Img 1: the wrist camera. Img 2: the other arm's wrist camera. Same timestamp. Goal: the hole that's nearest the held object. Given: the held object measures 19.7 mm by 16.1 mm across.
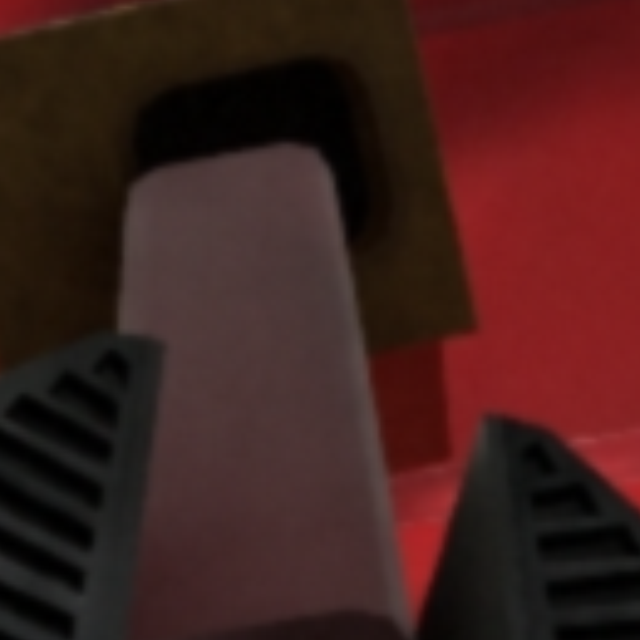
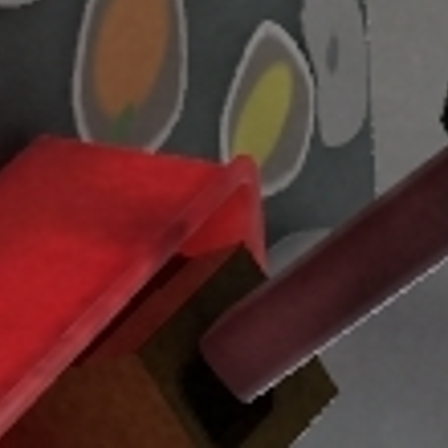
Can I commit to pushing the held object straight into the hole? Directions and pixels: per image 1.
Not yet. Swing the held object's back end 7° right and 14° up in the image, pivoting on its leading end. Move the held object 3.1 mm right and 5.9 mm up in the image. Then push it straight in.

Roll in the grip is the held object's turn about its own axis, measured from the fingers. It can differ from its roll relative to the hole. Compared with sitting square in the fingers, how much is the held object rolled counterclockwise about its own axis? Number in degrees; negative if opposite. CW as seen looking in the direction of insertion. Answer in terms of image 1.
24

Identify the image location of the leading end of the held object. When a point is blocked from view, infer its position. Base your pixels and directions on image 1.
(237, 236)

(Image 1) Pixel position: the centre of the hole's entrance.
(263, 172)

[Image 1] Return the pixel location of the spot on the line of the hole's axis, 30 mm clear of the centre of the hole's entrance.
(319, 177)

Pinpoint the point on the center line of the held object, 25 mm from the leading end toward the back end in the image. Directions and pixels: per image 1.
(242, 315)

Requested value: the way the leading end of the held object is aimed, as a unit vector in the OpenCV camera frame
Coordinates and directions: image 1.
[0.03, -0.34, 0.94]

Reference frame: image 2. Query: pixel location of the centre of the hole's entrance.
(227, 390)

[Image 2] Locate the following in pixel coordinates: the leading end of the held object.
(237, 355)

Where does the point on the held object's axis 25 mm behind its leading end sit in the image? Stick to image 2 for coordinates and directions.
(309, 302)

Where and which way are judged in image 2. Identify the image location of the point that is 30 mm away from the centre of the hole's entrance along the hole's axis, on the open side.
(322, 366)

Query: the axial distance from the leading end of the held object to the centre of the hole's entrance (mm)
4.1

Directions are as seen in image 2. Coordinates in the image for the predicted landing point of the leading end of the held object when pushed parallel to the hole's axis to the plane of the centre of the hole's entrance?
(225, 358)

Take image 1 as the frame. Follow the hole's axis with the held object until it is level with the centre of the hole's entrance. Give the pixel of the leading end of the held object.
(230, 234)
